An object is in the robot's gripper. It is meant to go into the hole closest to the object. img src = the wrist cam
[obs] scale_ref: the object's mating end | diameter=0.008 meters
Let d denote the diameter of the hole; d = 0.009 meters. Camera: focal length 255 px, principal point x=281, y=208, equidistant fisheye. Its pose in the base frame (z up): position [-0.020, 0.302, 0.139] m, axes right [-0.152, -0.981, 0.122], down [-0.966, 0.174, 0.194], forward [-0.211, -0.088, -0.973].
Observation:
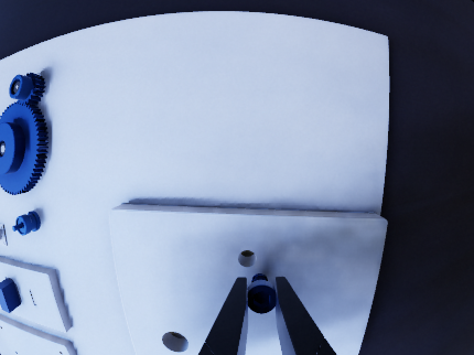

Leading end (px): x=259, y=280
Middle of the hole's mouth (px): x=247, y=258
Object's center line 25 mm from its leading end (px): x=261, y=297
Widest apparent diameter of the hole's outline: 18 px
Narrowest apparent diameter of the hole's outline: 16 px
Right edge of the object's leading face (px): x=267, y=280
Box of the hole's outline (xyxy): [238, 250, 256, 267]
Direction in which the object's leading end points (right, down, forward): [-0.11, 0.01, 0.99]
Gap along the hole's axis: 3.5 mm
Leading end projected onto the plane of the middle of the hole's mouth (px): x=259, y=277
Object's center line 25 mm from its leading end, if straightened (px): x=262, y=307
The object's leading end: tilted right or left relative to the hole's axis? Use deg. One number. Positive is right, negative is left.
0.4
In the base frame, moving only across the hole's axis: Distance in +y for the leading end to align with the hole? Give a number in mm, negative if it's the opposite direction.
4.0
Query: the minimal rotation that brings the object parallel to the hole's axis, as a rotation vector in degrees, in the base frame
[-1, -12, 0]
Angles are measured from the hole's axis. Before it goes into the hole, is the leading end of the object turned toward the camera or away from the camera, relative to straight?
away
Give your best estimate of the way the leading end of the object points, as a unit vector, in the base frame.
[-0.20, 0.02, -0.98]
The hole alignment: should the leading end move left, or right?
Left
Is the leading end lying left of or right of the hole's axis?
Right
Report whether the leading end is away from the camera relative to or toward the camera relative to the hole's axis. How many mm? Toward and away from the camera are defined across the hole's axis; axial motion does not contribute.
Away, 10.8 mm
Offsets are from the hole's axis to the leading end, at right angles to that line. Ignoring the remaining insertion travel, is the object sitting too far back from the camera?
Yes.
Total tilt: 11.6°
